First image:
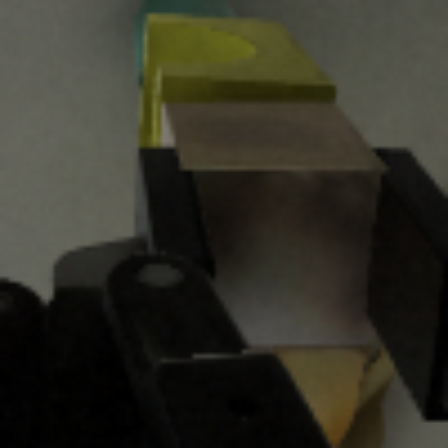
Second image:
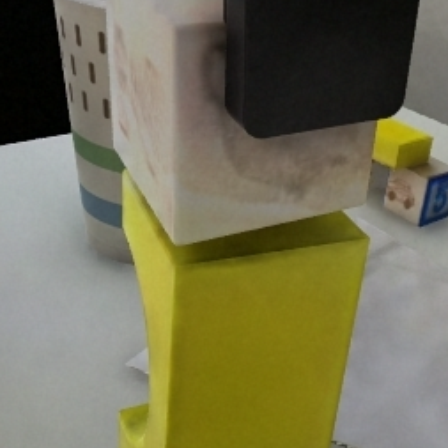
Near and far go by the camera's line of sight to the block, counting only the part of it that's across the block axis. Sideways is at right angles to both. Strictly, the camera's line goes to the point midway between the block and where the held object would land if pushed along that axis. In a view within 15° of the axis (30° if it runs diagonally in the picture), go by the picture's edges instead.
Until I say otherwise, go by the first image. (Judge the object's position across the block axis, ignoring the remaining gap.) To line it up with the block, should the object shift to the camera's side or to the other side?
the camera's side
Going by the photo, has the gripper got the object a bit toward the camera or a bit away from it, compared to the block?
A bit away from the camera, 1.6 mm.
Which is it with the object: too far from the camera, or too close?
Too far from the camera, 1.6 mm.
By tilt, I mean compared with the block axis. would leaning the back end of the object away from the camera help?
no
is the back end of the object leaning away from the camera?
yes
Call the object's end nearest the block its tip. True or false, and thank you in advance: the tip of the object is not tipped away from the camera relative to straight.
True
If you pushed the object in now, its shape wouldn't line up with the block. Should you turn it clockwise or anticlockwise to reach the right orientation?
Turn it clockwise.
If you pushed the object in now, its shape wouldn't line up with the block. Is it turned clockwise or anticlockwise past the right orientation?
It's turned anticlockwise past it.
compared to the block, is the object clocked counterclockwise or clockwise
counterclockwise
